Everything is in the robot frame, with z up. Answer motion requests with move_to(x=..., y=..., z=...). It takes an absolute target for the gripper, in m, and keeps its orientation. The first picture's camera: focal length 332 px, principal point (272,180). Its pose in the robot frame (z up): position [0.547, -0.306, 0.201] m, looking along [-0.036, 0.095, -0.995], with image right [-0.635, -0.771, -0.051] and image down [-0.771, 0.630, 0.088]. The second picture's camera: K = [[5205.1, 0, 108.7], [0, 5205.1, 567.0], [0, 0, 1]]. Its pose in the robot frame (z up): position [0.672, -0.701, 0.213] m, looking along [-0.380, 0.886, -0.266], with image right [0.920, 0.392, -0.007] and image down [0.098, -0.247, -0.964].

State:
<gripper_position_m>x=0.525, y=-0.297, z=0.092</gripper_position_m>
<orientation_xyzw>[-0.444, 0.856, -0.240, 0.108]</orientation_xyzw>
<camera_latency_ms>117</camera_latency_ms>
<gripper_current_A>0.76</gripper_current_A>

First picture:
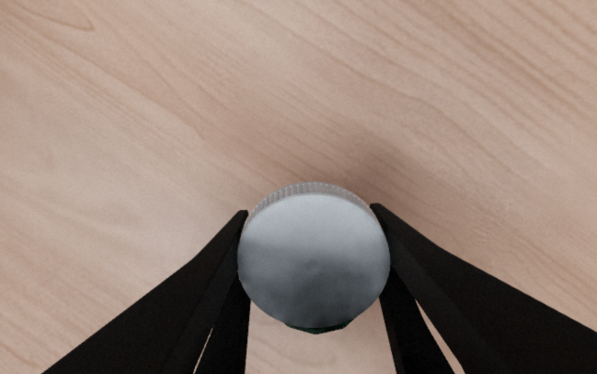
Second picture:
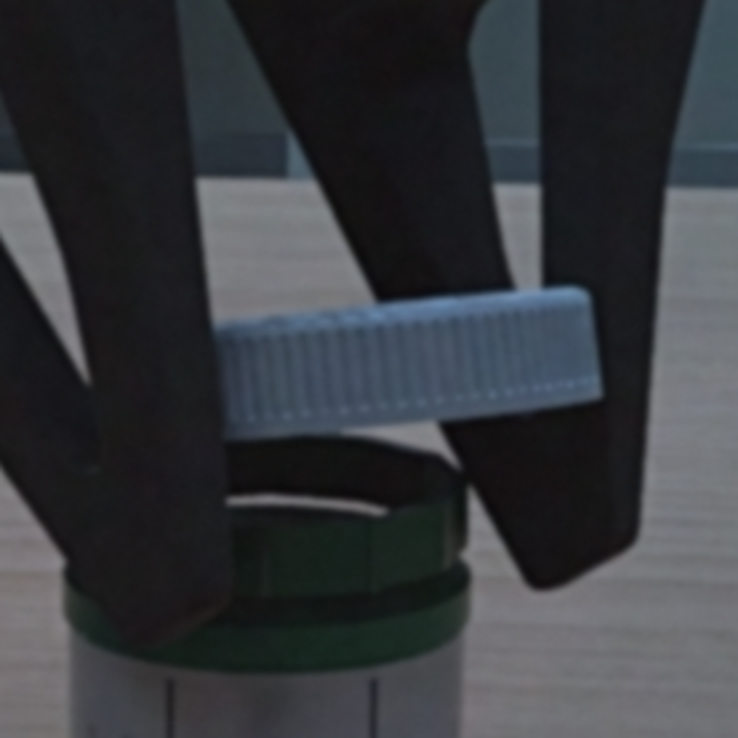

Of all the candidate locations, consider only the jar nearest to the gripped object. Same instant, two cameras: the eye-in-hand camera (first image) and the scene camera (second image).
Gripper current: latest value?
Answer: 0.76 A
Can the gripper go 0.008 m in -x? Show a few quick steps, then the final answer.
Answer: Now at x=0.525, y=-0.297, z=0.092
Move by x=-0.008, y=0.000, z=0.000
x: 0.525 - 0.008 = 0.517
y: -0.297 + 0.000 = -0.297
z: 0.092 + 0.000 = 0.092
So: move_to(x=0.517, y=-0.297, z=0.092)
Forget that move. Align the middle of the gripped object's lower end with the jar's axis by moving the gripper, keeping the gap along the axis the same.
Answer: move_to(x=0.514, y=-0.291, z=0.092)
